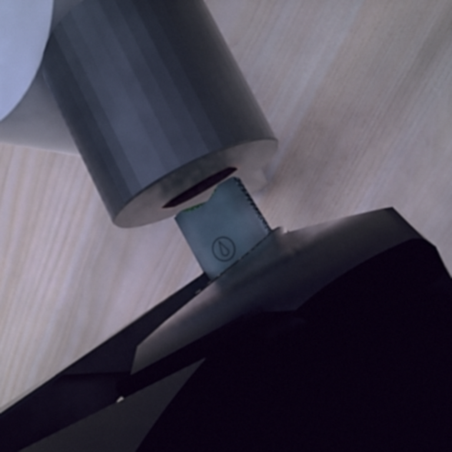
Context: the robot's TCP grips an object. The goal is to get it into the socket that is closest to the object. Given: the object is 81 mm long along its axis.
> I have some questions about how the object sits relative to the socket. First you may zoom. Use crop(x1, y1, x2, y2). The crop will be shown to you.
crop(120, 130, 290, 300)
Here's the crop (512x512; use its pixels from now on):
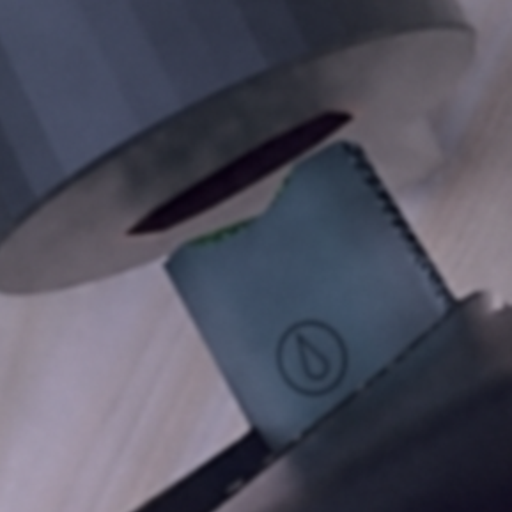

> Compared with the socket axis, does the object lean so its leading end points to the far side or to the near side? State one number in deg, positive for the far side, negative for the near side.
3.8

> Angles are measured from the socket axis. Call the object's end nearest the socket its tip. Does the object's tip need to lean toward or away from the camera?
It needs to lean toward the camera.

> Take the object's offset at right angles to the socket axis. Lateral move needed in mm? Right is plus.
-0.7 mm

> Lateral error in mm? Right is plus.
0.7 mm

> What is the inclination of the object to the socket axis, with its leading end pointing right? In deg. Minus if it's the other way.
-3.3

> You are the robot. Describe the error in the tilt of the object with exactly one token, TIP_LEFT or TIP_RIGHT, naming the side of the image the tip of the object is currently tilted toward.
TIP_LEFT

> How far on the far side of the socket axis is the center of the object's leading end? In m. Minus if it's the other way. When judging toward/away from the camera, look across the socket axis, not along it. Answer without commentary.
0.0011
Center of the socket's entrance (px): (239, 176)
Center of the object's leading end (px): (261, 205)
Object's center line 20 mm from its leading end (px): (357, 370)
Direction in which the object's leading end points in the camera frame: [-0.50, -0.86, 0.14]
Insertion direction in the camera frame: [-0.45, -0.89, 0.08]
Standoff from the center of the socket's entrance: 0.0036 m
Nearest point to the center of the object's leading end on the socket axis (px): (254, 206)
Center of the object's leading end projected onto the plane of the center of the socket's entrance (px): (245, 175)
